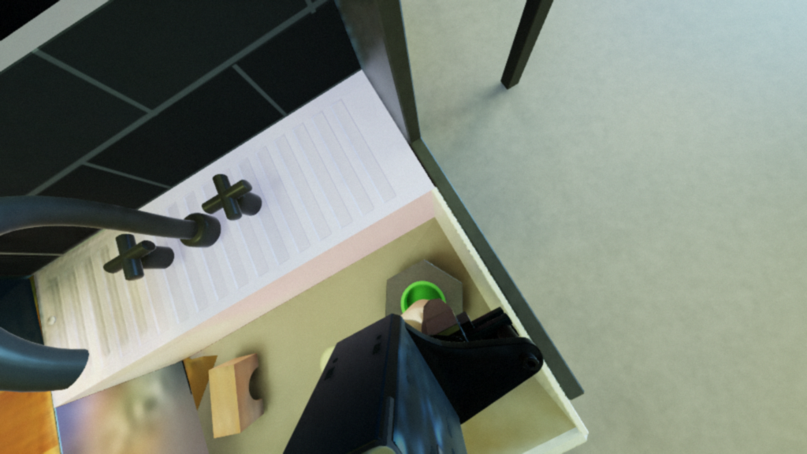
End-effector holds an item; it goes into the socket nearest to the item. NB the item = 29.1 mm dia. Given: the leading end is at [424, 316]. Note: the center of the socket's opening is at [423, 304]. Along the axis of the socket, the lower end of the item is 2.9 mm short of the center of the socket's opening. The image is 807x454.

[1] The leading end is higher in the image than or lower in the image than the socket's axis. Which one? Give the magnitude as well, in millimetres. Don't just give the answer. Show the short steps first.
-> Leading end at [424, 316], socket at [423, 304]
Gap along the axis ≈ 2.9 mm
Pushed straight in, it lands at [424, 315]
Its miss has a component of 11.6 px down in the image
Scale that way ≈ 1.16 px/mm
Offset = 11.6 / 1.16 = 10.0 mm
=> lower, 10.0 mm

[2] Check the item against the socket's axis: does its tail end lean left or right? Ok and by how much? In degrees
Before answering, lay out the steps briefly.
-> Leading end at [424, 316]
30 mm back along its center line: [420, 323]
If it were straight, that would be at [421, 324]
The difference has a component of 0.8 px left
At about 1.32 px/mm, that's 0.8 / 1.32 = 0.6 mm
Its tail end leans asin(0.6 / 30) = 1° that way, so its leading end points right
=> left, 1°

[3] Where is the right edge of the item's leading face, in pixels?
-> [441, 317]

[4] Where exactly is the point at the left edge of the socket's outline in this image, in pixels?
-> [403, 303]

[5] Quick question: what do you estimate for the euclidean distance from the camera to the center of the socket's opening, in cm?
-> 22.2 cm

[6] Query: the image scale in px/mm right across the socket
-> 1.1

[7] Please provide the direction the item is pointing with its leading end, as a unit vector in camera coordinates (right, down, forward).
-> [0.18, 0.18, 0.97]

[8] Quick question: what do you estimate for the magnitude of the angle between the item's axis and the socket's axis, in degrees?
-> 2°
